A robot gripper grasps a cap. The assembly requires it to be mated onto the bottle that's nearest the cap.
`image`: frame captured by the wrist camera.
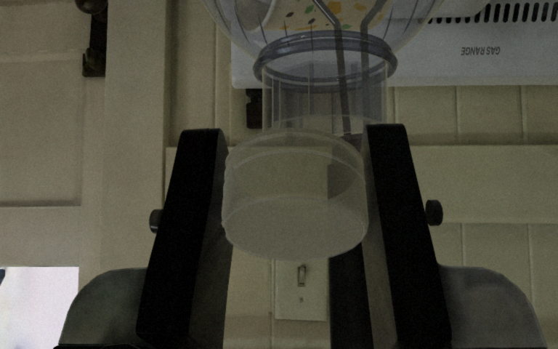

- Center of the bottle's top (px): x=324, y=126
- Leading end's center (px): x=294, y=173
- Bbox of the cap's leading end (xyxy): [224, 127, 364, 207]
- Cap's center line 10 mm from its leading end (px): x=293, y=218
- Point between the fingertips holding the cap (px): x=293, y=155
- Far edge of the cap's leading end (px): x=296, y=208
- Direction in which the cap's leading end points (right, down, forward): [0.03, -0.82, 0.57]
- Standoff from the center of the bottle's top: 0.010 m
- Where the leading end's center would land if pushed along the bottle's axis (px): x=293, y=126
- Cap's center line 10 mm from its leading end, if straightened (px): x=294, y=224
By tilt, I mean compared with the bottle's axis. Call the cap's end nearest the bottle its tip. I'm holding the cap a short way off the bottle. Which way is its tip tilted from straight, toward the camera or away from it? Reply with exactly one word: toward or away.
away
